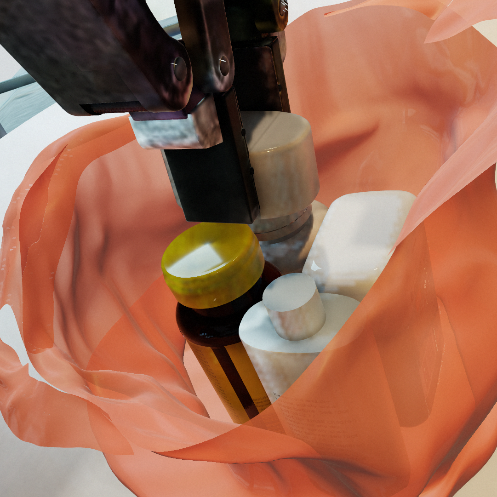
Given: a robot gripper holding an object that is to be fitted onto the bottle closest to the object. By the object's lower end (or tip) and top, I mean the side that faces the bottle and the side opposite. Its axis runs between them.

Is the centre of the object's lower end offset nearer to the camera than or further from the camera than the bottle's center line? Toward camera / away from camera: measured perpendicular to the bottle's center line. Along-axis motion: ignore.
further

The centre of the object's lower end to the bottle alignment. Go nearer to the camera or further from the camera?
nearer

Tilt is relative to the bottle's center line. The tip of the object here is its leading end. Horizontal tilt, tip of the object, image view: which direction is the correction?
Right
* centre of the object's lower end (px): x=246, y=192
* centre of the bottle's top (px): x=288, y=291
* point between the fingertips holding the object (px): x=246, y=187
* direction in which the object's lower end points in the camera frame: [0.20, 0.76, 0.62]
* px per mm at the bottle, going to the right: 3.1
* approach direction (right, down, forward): [0.32, 0.73, 0.60]
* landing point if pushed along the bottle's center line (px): x=278, y=275
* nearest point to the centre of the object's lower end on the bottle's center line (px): x=256, y=206
